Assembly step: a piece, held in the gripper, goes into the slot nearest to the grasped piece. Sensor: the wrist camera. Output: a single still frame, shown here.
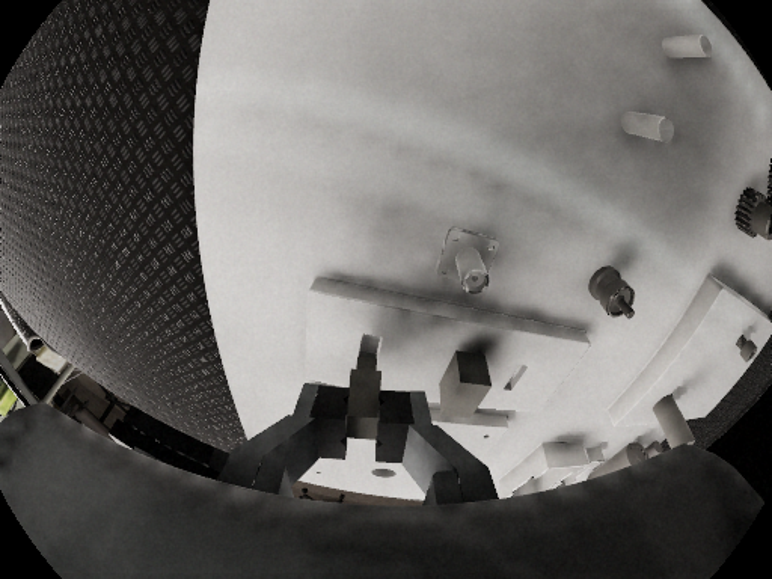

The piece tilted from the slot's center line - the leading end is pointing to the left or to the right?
Left

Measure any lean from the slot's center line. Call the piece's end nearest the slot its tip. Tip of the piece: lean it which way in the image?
Right

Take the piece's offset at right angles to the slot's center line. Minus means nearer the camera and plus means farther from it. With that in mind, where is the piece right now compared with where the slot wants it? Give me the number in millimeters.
+2 mm

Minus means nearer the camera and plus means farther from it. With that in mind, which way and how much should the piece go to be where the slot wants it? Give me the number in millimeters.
-2 mm

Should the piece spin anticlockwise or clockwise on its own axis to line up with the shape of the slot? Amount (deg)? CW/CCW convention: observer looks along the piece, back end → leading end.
Clockwise, 6°

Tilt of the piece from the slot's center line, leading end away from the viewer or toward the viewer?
Away

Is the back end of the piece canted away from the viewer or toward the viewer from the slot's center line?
Toward

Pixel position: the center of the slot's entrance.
(368, 353)

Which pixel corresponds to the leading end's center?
(365, 378)

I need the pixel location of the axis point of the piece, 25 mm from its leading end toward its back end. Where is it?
(362, 427)

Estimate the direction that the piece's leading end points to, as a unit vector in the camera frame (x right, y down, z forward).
[-0.01, -0.33, 0.94]

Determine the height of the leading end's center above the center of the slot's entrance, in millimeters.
11 mm

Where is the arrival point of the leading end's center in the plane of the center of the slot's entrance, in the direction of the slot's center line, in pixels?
(369, 356)
